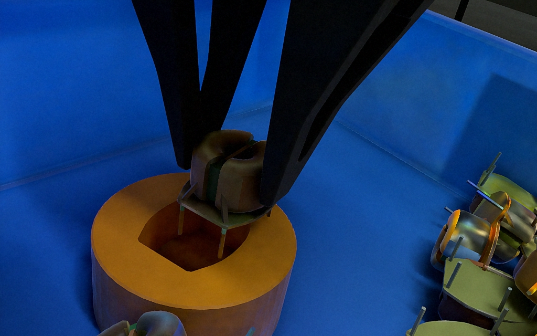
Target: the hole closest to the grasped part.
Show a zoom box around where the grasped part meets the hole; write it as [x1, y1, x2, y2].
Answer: [70, 56, 350, 336]
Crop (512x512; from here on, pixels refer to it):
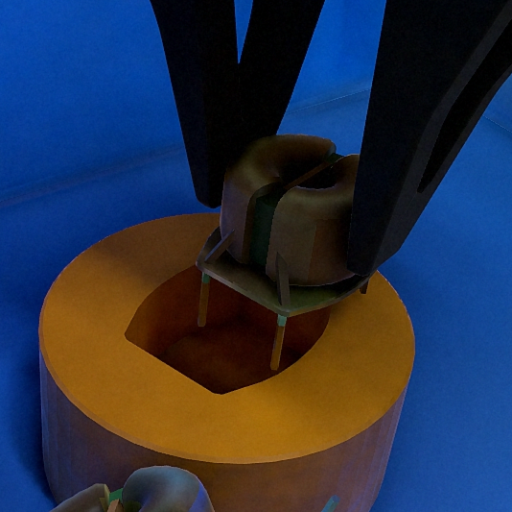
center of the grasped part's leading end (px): (285, 307)
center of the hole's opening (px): (234, 315)
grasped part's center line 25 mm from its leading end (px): (305, 189)
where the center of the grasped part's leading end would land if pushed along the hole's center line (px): (284, 316)
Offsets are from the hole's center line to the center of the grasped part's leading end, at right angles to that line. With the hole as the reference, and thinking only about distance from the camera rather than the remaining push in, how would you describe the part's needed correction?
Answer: Closer to the camera
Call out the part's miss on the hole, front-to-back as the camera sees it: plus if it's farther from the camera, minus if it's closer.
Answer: +1.5 mm
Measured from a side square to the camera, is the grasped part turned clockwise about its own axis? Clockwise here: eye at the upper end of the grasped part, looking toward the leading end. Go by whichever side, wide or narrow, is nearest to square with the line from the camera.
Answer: yes
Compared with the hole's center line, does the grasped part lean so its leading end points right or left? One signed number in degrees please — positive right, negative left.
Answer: 0
